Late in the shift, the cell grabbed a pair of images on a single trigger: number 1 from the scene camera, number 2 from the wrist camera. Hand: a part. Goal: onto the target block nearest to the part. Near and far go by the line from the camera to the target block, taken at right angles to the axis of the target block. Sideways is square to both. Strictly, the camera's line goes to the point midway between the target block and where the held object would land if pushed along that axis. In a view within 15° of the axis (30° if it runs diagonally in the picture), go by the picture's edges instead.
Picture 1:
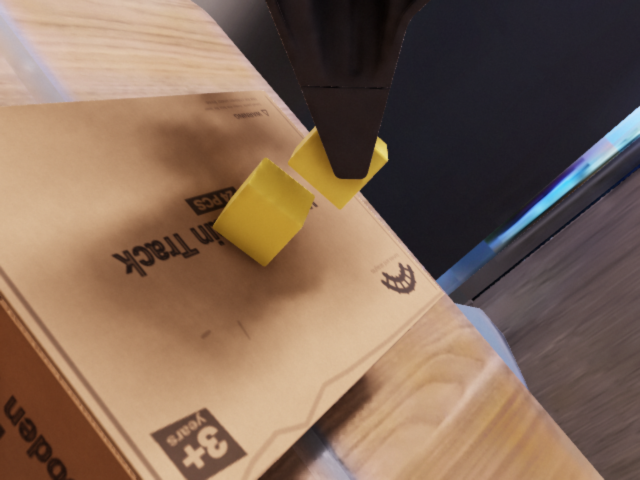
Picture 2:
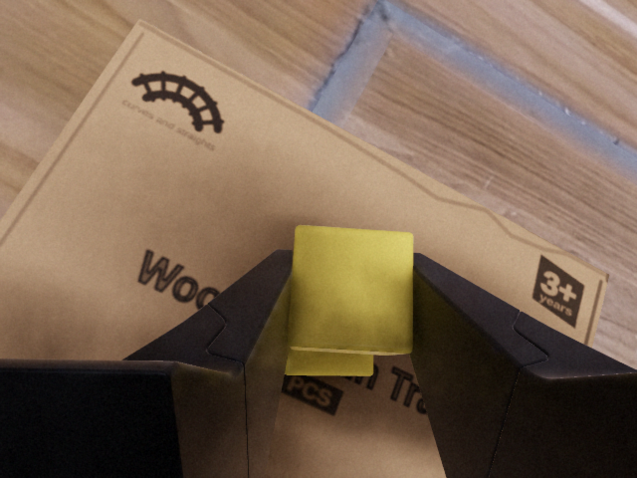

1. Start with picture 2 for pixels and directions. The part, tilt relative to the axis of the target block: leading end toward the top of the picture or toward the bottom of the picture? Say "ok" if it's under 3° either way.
down
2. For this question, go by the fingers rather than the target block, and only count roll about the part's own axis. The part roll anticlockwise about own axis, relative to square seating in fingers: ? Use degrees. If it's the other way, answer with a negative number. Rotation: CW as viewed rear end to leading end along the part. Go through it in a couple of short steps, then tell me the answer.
Across its leading end, its midline runs from [292, 298] to [391, 305]
Square in the fingers, that would run from [292, 301] to [391, 303]
So it's rolled about 2° clockwise
So: -2
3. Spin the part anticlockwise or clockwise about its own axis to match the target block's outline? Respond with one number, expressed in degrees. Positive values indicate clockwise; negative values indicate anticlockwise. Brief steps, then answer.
Across its leading end, its midline runs from [292, 298] to [391, 305]
Matched to the target block, that would run from [292, 300] to [391, 303]
So it's rolled about 2° clockwise
So: -2
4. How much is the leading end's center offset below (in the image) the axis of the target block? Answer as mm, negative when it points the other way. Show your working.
Leading end at [342, 302], target block at [331, 328]
Gap along the axis ≈ 11.7 mm
Pushed straight on, it lands at [329, 305]
Its miss has a component of 23.5 px toward the top of the picture
Scale that way ≈ 3.62 px/mm
Offset = 23.5 / 3.62 = 6.5 mm
So: -6.5
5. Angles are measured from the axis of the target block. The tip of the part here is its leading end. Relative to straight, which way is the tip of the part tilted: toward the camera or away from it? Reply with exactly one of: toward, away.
away
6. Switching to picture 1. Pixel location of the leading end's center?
[316, 179]
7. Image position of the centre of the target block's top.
[283, 189]
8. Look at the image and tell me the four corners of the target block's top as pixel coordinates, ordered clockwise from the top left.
[265, 155], [316, 195], [303, 226], [247, 183]
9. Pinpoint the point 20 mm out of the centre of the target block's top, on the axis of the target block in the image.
[315, 153]
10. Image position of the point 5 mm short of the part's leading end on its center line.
[325, 169]
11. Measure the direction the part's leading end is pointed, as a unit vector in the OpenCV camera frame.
[-0.66, 0.69, 0.30]
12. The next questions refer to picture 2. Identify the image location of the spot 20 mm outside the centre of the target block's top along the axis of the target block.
[354, 326]
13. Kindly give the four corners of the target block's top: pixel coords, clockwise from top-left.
[288, 280], [375, 285], [375, 376], [284, 376]
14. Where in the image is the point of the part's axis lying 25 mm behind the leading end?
[352, 286]
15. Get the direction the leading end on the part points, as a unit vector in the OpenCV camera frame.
[-0.04, 0.26, 0.97]
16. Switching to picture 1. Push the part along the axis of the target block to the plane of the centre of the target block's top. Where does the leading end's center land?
[297, 199]
